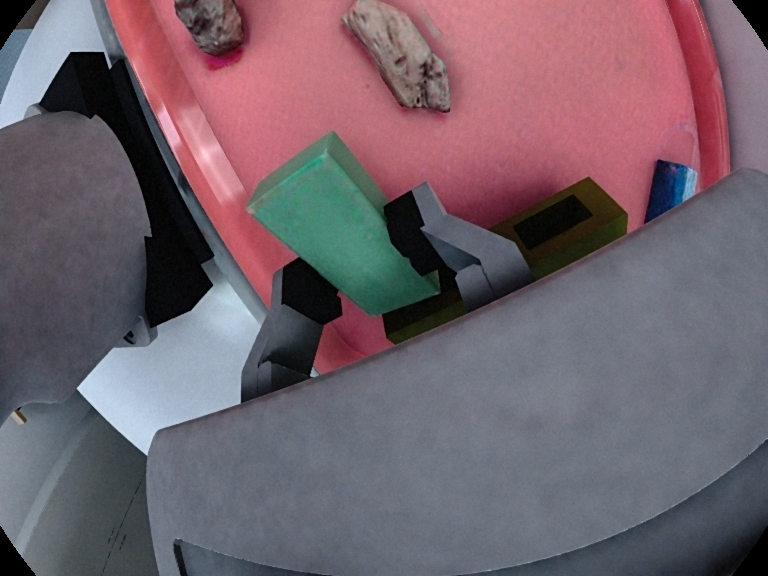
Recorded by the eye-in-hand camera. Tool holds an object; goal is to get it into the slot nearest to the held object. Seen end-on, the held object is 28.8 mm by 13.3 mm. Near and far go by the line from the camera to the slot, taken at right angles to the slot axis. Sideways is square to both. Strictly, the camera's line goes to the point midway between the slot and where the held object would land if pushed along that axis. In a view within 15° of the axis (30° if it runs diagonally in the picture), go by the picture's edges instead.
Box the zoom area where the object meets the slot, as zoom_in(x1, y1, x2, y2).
zoom_in(190, 70, 520, 400)
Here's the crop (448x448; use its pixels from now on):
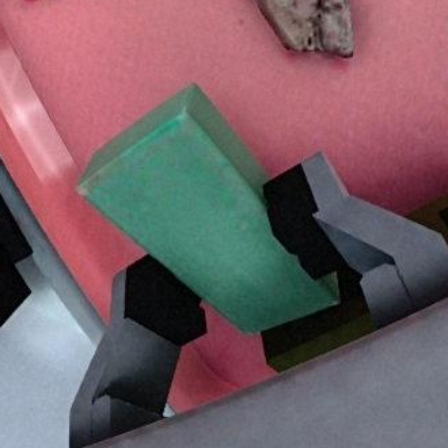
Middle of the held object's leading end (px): [290, 301]
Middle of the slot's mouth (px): [333, 287]
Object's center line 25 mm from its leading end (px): [239, 247]
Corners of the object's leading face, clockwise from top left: [247, 299], [336, 265], [342, 304], [246, 337]
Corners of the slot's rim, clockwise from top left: [284, 291], [371, 246], [387, 281], [293, 328]
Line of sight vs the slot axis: 42 degrees
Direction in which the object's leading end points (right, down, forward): [0.52, 0.52, 0.67]
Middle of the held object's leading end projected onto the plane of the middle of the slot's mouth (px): [303, 314]
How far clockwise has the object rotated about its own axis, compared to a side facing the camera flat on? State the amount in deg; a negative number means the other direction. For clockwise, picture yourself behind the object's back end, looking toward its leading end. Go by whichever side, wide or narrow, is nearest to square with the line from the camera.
31
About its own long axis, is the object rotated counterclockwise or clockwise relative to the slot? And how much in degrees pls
9 degrees clockwise
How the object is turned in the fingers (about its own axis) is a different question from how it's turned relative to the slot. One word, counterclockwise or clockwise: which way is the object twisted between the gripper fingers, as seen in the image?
clockwise
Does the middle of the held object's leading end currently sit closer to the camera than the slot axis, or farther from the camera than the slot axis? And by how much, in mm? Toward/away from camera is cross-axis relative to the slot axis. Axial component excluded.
0.7 mm closer
